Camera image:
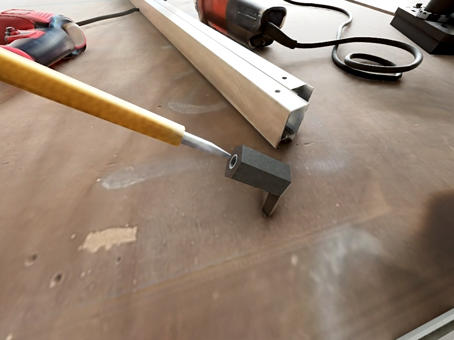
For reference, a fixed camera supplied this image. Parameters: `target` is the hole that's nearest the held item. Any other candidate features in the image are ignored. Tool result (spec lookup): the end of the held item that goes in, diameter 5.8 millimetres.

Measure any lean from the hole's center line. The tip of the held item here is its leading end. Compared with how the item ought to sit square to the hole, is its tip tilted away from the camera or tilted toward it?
Away from the camera
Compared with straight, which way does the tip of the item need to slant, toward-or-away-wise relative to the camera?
Toward the camera
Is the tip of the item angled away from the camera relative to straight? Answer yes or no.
yes
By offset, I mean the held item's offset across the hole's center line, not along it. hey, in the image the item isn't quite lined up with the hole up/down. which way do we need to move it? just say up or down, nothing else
down
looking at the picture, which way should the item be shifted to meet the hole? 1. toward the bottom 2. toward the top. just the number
1
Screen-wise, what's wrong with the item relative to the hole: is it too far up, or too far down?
It's too far up on the screen.
